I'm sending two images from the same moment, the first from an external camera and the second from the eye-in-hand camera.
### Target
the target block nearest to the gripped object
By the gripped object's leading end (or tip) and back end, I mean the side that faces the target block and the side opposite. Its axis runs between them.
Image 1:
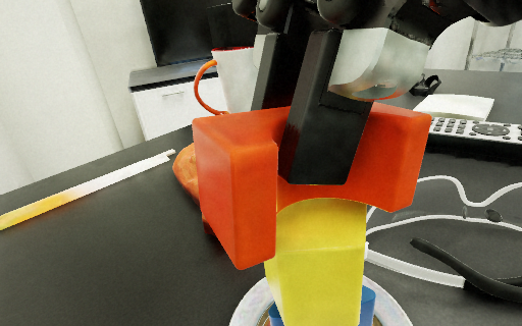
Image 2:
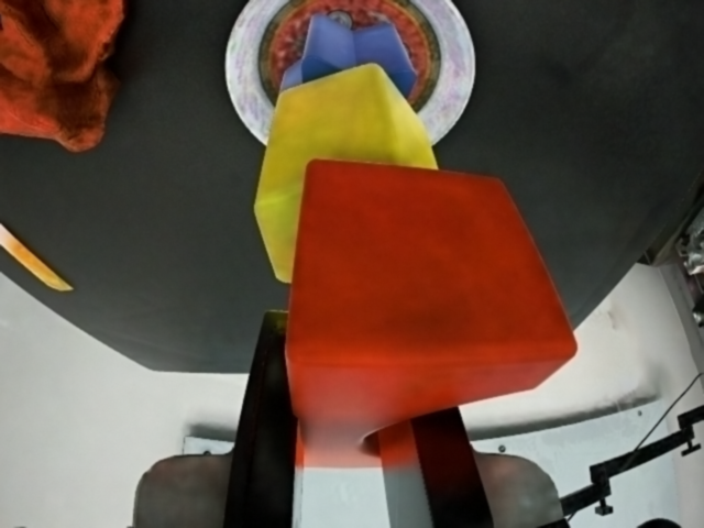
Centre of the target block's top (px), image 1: (312, 212)
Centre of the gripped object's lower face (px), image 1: (307, 208)
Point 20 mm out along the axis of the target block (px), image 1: (310, 161)
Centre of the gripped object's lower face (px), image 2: (377, 293)
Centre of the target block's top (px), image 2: (355, 247)
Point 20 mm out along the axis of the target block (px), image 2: (358, 344)
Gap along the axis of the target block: 7.0 mm
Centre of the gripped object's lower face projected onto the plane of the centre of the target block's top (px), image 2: (375, 263)
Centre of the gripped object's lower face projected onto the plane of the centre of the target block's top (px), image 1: (308, 226)
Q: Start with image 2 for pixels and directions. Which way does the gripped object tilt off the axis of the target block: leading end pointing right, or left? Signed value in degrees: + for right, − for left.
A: -1
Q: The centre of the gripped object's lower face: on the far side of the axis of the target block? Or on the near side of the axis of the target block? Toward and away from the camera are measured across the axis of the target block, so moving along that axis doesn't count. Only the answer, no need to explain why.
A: Far side
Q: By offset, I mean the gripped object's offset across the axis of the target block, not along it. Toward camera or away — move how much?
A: 6.1 mm toward the camera.
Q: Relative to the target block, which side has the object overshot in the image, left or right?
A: Right
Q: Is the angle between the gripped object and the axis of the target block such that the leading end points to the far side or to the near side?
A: Far side
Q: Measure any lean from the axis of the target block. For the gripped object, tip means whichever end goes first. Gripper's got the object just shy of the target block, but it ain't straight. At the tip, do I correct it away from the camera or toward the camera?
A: Toward
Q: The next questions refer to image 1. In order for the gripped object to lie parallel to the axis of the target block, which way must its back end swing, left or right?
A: Left
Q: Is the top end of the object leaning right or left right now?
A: Right
